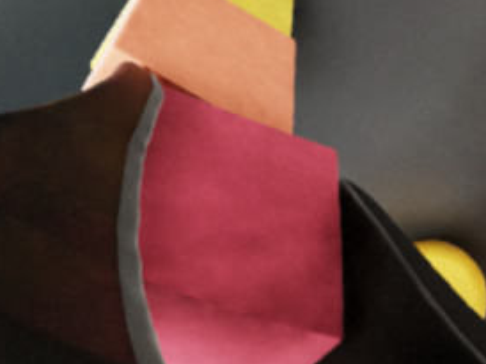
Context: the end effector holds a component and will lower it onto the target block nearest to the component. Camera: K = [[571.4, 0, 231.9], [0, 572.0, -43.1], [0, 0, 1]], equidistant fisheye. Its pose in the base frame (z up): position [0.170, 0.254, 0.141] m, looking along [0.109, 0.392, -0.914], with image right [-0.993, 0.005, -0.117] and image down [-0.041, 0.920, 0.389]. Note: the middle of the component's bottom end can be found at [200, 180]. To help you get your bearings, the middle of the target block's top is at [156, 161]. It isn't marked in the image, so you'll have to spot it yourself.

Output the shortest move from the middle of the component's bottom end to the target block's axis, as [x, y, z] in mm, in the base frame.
[8.2, -1.3, 0.0]
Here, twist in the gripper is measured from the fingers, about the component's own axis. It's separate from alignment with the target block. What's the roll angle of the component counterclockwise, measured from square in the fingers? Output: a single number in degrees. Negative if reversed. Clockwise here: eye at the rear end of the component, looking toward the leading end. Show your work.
Across its leading end, its midline runs from [102, 142] to [295, 213]
Square in the fingers, that would run from [108, 129] to [285, 224]
So it's rolled about 11° counterclockwise
Answer: 11
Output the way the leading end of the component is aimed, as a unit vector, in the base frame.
[0.00, 0.01, -1.00]
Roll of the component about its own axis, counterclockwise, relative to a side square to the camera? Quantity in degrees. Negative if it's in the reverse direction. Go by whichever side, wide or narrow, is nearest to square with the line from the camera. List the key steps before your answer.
Across its leading end, its midline runs from [102, 142] to [295, 213]
Square to the camera, that would run from [99, 154] to [301, 202]
So it's rolled about 10° clockwise
Answer: -10
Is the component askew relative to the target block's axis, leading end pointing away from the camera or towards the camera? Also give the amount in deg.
away, 1 degree
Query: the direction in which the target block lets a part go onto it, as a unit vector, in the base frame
[0.00, 0.00, -1.00]
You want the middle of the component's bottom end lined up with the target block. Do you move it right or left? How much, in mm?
left, 8.3 mm
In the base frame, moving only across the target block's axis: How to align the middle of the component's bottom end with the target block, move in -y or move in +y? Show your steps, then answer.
Move right ≈ -8.3 mm, along [-0.97, 0.25, 0.00]
Move away from the camera ≈ 0.8 mm, along [0.25, 0.97, 0.00]
y: -8.3 × 0.25 + 0.8 × 0.97 = -1.3 mm
Answer: -y
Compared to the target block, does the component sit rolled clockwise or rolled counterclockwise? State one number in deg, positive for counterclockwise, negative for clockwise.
11
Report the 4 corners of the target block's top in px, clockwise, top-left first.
[111, 43], [295, 148], [193, 248], [38, 166]
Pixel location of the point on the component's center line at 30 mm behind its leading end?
[164, 326]
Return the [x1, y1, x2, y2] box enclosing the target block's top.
[38, 43, 295, 248]
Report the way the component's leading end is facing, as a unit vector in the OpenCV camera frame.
[0.12, -0.38, 0.92]
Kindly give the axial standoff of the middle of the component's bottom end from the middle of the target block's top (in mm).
2.5 mm
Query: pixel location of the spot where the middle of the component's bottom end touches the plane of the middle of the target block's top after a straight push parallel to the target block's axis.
[202, 171]
